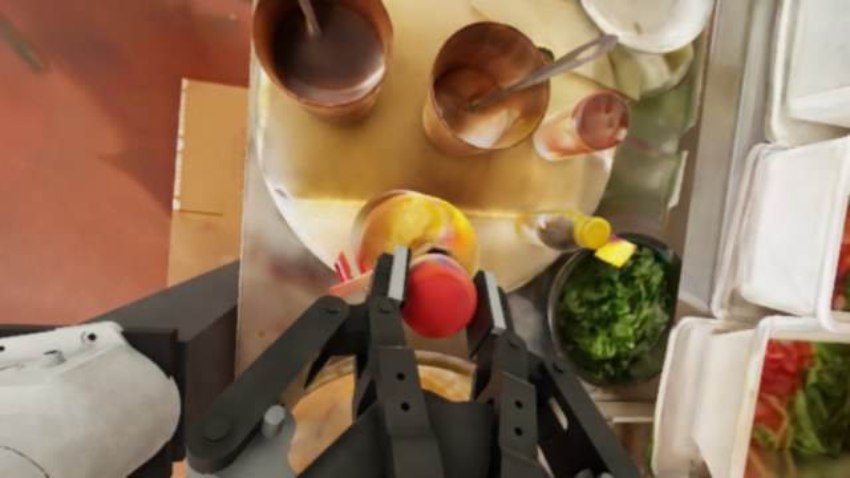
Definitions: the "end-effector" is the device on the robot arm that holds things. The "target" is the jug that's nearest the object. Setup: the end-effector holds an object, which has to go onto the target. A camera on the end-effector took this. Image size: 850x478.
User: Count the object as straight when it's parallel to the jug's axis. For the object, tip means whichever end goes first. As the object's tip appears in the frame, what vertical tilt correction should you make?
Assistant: Tip tilted down
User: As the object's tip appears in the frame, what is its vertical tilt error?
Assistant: Tip tilted up
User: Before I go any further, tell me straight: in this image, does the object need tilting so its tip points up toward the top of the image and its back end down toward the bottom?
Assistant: No
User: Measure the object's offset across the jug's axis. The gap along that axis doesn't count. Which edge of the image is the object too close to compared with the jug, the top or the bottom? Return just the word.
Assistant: bottom
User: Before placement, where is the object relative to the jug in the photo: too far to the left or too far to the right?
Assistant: It's too far to the left.
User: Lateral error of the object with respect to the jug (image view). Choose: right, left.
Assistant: Left
